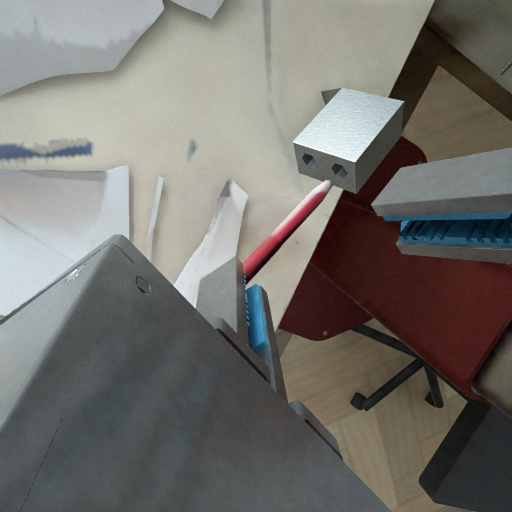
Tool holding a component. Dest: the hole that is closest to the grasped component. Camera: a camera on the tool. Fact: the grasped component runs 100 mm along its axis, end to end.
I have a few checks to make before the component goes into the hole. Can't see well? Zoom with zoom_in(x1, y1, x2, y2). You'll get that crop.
zoom_in(280, 130, 380, 230)
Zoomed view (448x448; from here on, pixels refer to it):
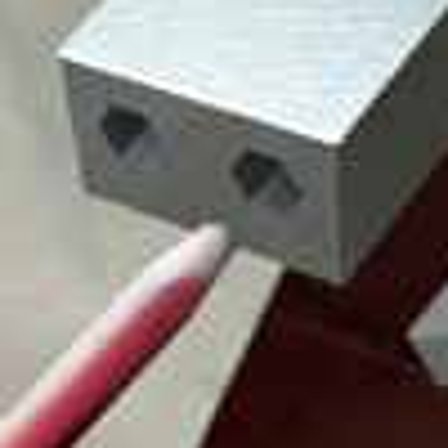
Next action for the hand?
Tilt the component's tail end 3° to the right and 2° toward the viewer, pivoting on its leading end. Then push it straight in.
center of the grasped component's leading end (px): (231, 227)
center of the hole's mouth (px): (265, 182)
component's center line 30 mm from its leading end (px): (86, 383)
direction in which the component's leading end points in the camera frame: [0.65, -0.69, 0.31]
